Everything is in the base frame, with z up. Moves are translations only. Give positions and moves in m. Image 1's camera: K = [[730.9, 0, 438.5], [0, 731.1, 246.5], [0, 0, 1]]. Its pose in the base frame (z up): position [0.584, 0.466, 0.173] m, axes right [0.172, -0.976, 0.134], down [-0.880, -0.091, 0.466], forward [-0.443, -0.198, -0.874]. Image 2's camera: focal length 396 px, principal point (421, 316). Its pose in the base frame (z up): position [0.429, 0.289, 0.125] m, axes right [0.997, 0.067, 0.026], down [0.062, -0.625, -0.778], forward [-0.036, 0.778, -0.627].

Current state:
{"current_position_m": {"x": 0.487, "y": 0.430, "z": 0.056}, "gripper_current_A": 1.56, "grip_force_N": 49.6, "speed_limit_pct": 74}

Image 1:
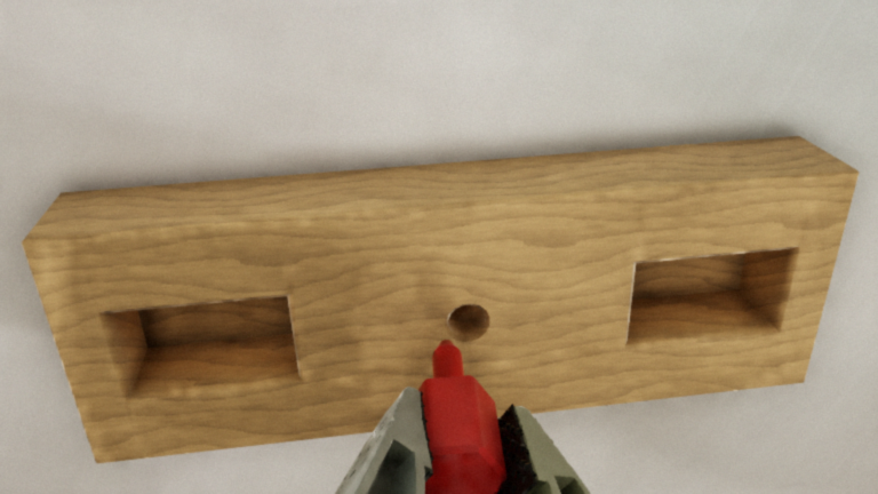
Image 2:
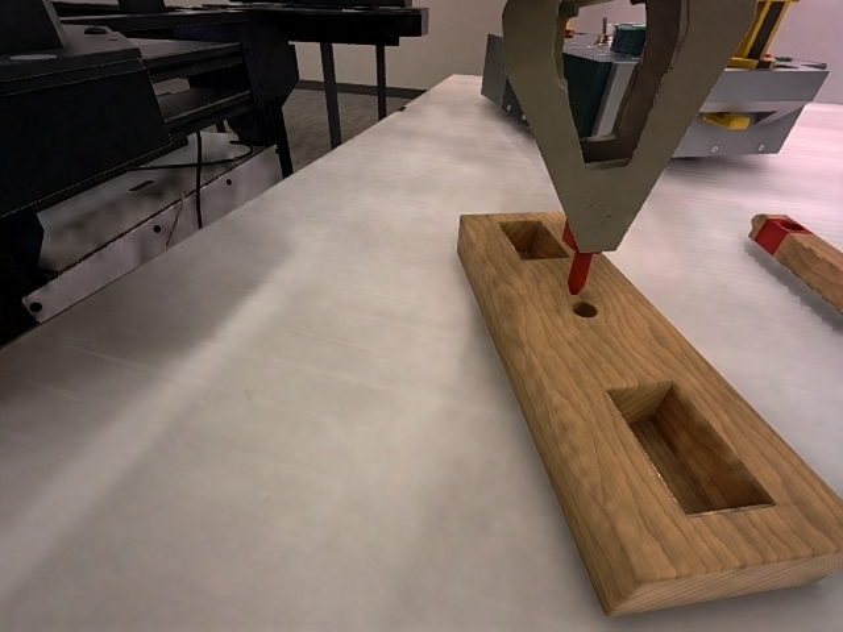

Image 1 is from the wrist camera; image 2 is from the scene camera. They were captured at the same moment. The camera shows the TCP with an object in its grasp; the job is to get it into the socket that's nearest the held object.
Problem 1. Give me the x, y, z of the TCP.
{"x": 0.487, "y": 0.430, "z": 0.056}
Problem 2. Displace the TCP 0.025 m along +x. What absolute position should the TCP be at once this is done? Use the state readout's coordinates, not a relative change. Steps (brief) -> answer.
Now at {"x": 0.487, "y": 0.430, "z": 0.056}
Move by {"x": 0.025, "y": 0.000, "z": 0.000}
x: 0.487 + 0.025 = 0.512
y: 0.430 + 0.000 = 0.430
z: 0.056 + 0.000 = 0.056
Answer: {"x": 0.512, "y": 0.430, "z": 0.056}
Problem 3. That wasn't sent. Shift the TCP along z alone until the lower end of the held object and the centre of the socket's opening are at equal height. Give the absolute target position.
{"x": 0.487, "y": 0.430, "z": 0.052}
